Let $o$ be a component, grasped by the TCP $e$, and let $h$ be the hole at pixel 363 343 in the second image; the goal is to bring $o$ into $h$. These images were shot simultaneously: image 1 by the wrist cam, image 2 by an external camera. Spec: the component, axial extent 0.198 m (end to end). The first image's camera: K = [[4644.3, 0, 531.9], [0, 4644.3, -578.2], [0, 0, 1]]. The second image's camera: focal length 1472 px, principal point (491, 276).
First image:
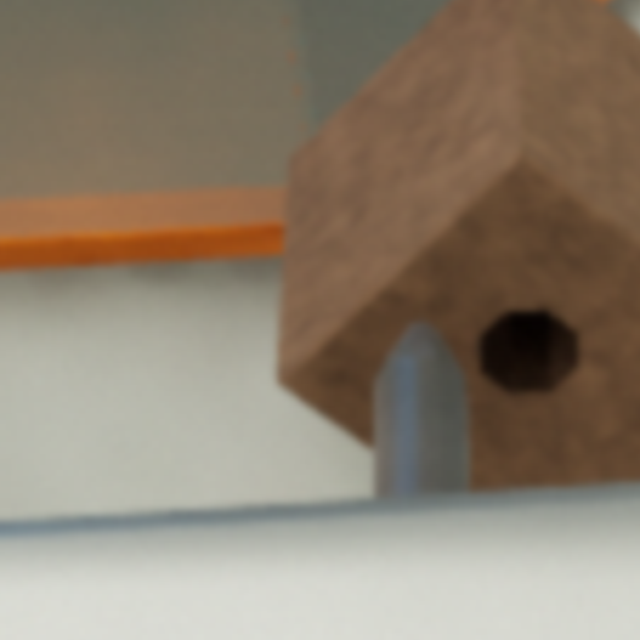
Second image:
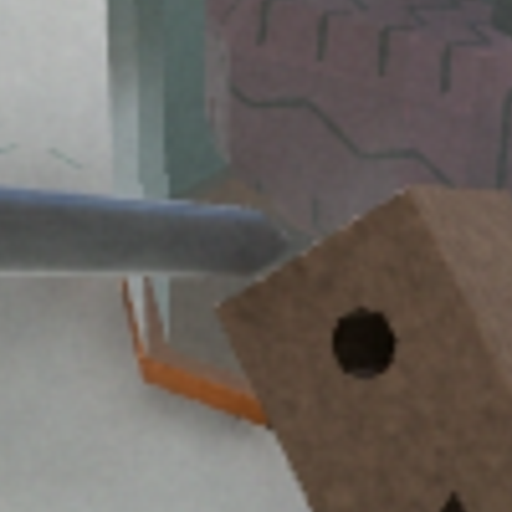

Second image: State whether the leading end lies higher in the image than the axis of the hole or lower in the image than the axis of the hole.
higher
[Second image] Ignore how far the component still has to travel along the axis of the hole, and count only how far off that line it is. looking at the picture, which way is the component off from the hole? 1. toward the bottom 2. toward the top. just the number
2
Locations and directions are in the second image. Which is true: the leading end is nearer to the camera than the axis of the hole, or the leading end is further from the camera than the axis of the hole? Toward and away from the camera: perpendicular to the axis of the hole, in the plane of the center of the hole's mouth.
further
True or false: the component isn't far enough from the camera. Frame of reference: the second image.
False
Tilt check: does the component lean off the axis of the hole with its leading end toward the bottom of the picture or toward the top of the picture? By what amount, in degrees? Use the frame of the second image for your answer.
down, 2 deg
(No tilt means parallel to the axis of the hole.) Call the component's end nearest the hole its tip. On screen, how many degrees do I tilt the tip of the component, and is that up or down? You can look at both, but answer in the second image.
2°, up
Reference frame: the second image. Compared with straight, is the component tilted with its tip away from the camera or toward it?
It's tilted with its tip away from the camera.
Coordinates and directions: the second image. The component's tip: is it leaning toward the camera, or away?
away
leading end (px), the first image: (420, 333)
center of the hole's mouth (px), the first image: (528, 352)
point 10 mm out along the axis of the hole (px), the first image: (530, 441)
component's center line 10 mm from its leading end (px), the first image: (421, 419)
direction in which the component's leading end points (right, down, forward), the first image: [-0.03, -0.39, 0.92]
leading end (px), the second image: (281, 244)
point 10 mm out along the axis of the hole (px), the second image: (316, 351)
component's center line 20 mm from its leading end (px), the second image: (166, 238)
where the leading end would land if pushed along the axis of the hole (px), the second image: (324, 243)
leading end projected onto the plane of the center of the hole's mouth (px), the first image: (421, 258)
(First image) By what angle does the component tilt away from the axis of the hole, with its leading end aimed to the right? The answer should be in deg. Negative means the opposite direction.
-1
